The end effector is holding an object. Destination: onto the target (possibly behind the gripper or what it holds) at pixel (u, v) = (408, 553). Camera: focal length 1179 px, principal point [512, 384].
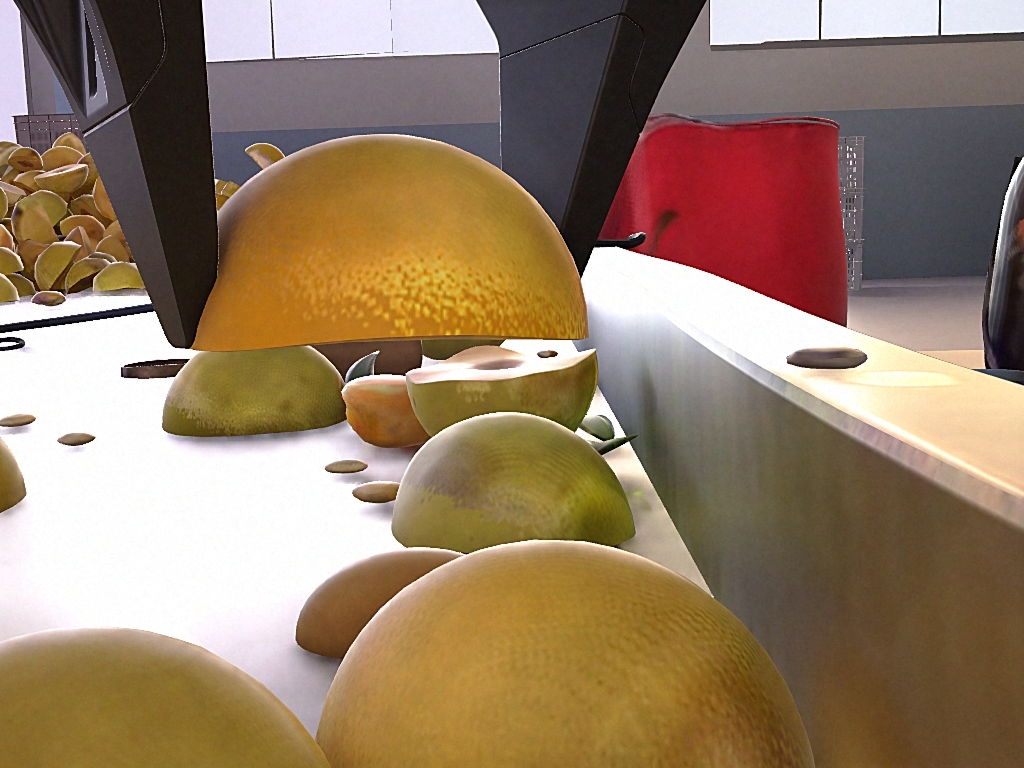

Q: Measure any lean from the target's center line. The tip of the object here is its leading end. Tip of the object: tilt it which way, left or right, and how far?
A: 2° to the right

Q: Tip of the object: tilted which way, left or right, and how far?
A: 2° to the left

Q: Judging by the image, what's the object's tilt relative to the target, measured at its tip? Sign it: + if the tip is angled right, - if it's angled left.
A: -2°

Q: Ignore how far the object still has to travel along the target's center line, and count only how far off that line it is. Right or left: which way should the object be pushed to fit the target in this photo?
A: It should be pushed to the right.

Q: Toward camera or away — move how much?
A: 3.8 mm away from the camera.

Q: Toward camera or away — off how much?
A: 3.8 mm toward the camera.

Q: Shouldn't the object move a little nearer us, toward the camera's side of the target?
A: No

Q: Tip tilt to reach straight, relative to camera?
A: 4° away from the camera.

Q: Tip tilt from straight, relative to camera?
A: 4° toward the camera.
